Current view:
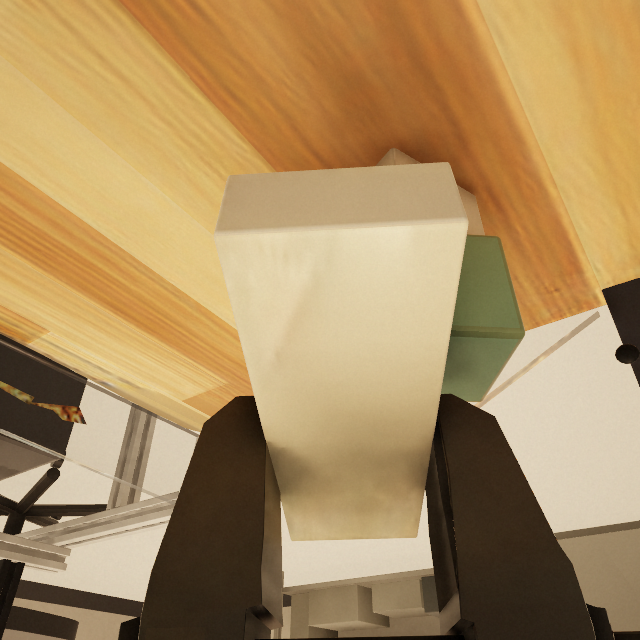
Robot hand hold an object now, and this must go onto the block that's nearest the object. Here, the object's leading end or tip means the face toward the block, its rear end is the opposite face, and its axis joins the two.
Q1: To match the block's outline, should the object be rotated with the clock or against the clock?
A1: with

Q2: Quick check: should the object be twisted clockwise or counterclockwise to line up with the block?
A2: clockwise

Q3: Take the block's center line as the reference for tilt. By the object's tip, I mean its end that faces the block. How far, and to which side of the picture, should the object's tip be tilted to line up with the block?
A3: 2° to the right

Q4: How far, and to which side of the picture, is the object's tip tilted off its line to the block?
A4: 2° to the left

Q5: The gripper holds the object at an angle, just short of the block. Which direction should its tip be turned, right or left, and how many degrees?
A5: Right, 2 degrees

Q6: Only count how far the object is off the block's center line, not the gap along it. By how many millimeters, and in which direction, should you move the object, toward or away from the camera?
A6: 15.9 mm away from the camera

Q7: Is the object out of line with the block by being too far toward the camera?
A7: Yes

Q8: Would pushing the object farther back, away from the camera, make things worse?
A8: No

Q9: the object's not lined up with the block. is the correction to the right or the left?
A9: to the right

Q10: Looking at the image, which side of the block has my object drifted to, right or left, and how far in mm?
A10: Left, 19.1 mm

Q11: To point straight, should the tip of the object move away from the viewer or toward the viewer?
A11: toward

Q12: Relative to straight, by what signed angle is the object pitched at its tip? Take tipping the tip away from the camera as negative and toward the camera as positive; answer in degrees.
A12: -7°

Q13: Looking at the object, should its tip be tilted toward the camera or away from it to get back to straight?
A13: toward
